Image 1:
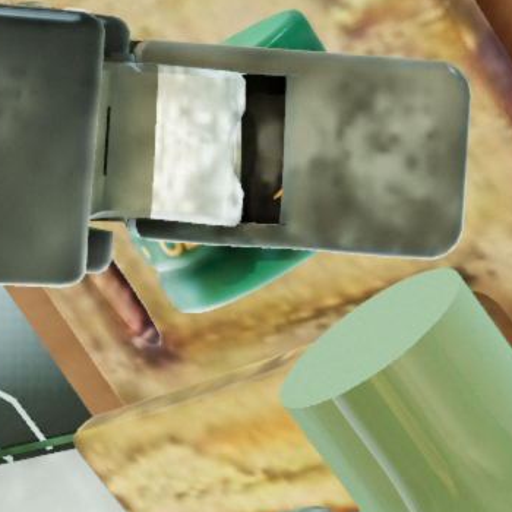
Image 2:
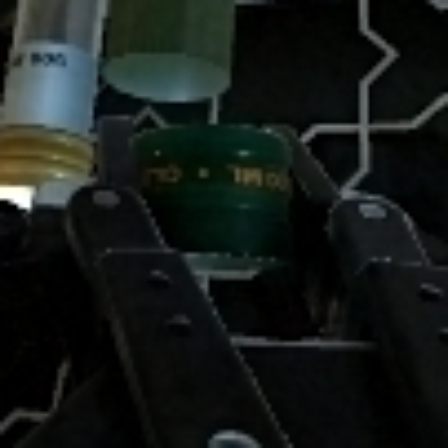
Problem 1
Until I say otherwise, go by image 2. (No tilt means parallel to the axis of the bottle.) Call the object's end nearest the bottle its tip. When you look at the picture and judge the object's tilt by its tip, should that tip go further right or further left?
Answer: The tip should go further right.
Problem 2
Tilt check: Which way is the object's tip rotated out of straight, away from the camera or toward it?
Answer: The tip is rotated 4° toward the camera.
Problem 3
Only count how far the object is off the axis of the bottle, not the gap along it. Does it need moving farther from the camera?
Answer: No.
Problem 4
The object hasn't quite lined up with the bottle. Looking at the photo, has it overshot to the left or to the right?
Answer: It has overshot to the right.
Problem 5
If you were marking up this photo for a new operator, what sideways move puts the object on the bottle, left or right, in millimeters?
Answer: Left, 9.1 mm
